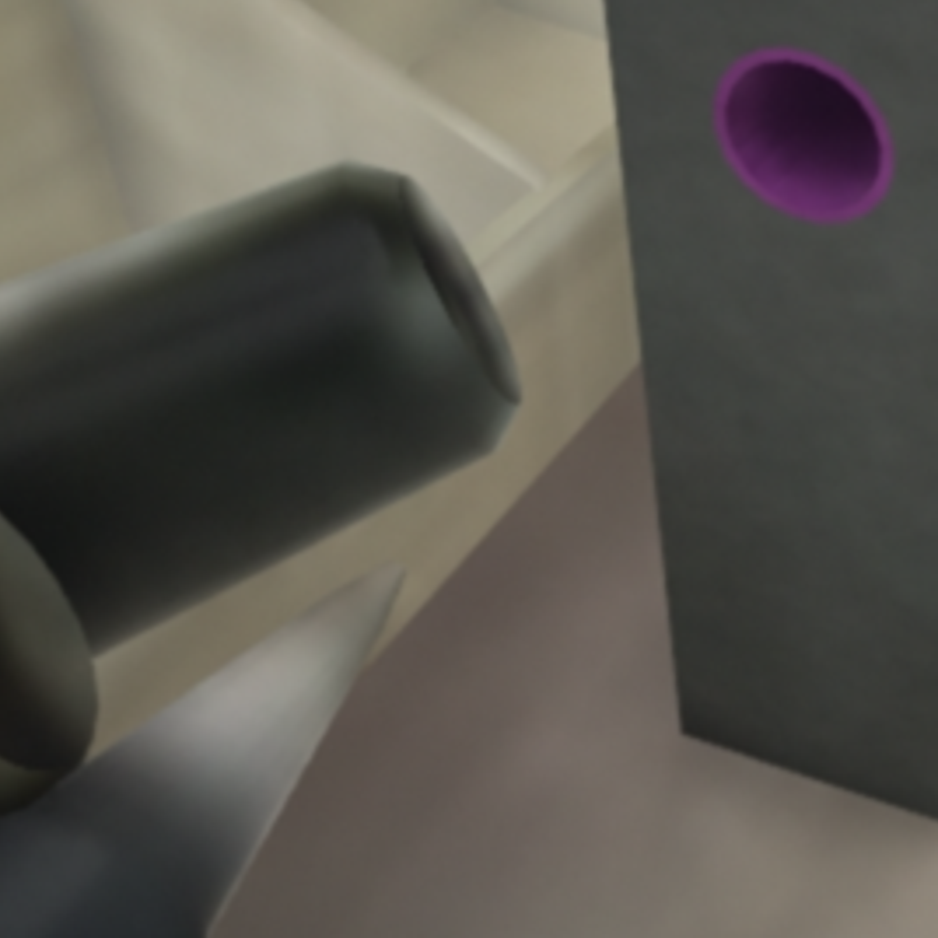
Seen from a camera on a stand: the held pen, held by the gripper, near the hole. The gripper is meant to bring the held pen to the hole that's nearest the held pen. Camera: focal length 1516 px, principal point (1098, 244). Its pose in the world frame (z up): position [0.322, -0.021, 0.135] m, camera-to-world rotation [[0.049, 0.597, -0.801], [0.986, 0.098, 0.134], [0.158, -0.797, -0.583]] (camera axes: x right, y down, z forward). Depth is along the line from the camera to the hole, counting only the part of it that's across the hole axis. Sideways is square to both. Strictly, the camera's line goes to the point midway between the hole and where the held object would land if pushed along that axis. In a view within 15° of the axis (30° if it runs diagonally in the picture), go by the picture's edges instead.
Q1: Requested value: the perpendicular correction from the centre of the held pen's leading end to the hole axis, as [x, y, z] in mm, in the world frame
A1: [0.4, 1.2, 2.5]

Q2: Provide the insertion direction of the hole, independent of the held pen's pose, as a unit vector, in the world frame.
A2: [-0.94, 0.35, 0.00]

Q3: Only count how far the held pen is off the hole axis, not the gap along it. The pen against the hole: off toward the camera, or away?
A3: away

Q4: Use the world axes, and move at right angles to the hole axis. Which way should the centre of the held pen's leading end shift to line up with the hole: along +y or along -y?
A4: +y

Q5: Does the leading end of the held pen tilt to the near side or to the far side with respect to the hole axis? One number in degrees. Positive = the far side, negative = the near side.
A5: -1.3

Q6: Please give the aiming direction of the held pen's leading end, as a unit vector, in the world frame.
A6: [-0.94, 0.34, 0.03]
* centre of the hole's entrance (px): (802, 138)
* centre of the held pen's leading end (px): (396, 568)
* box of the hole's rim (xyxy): [725, 60, 880, 211]
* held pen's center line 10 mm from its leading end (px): (242, 735)
